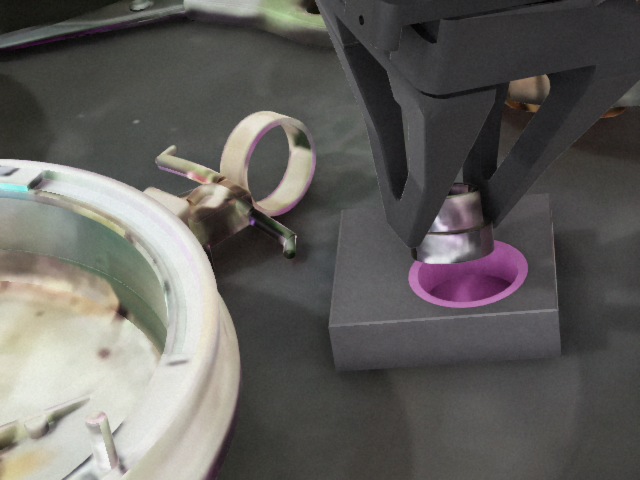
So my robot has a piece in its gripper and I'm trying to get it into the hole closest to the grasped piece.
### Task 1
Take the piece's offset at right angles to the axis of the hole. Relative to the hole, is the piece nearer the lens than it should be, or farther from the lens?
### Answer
Farther
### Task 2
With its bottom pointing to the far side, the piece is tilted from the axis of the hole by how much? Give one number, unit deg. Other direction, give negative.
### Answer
-19
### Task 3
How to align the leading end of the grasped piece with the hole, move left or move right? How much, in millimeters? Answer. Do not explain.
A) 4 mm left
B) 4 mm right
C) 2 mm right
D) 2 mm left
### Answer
B
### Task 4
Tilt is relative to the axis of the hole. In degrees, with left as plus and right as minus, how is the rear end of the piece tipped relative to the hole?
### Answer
-2°
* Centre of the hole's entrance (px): (467, 272)
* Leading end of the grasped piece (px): (452, 252)
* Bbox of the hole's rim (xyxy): [417, 243, 518, 302]
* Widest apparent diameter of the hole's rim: 101 px
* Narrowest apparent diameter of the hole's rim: 58 px
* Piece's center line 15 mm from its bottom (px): (448, 203)
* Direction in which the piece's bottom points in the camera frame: [0.10, 0.96, 0.25]
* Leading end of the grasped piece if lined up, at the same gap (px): (465, 254)
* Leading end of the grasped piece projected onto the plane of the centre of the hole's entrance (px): (454, 270)
